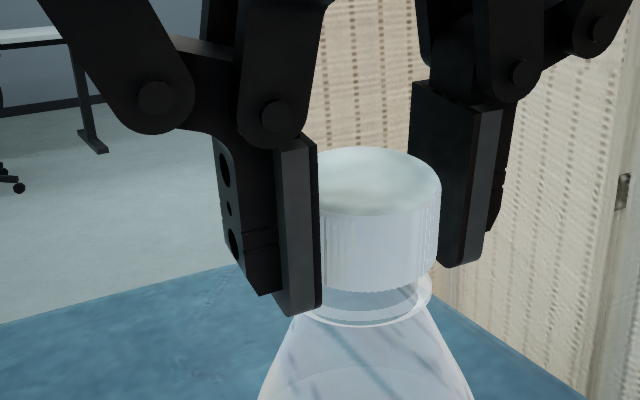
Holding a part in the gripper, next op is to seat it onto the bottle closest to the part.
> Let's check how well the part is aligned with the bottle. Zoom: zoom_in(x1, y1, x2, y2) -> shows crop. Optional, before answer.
zoom_in(230, 120, 480, 370)
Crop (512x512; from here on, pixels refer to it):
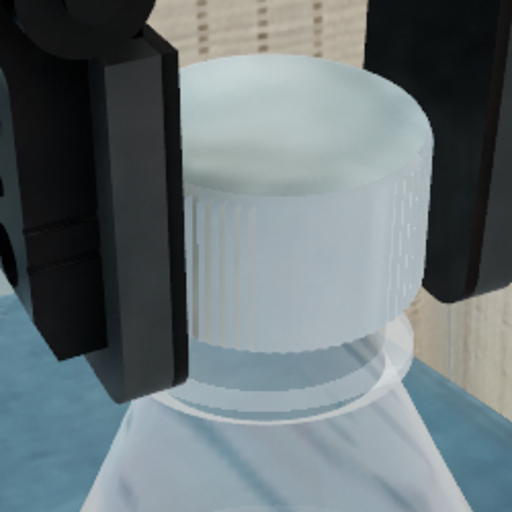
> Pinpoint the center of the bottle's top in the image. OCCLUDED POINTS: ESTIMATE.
[267, 329]
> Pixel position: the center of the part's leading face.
[270, 261]
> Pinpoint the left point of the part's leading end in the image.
[119, 259]
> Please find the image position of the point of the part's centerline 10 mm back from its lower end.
[271, 181]
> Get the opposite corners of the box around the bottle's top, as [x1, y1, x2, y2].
[122, 266, 414, 407]
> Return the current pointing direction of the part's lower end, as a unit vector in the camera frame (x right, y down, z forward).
[0.02, 0.87, 0.49]
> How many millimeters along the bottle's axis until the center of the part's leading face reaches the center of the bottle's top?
8.3 mm
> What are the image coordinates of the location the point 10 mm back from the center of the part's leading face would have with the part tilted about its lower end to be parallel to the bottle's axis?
[267, 175]
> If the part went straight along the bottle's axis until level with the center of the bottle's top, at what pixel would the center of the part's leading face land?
[272, 328]
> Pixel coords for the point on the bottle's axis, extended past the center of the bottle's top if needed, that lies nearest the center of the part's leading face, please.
[265, 261]
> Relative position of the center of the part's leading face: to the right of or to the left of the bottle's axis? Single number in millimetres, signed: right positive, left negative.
0.6
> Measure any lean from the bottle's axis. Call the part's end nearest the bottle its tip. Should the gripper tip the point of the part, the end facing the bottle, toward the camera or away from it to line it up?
Toward the camera
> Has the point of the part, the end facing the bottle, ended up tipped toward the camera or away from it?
Away from it
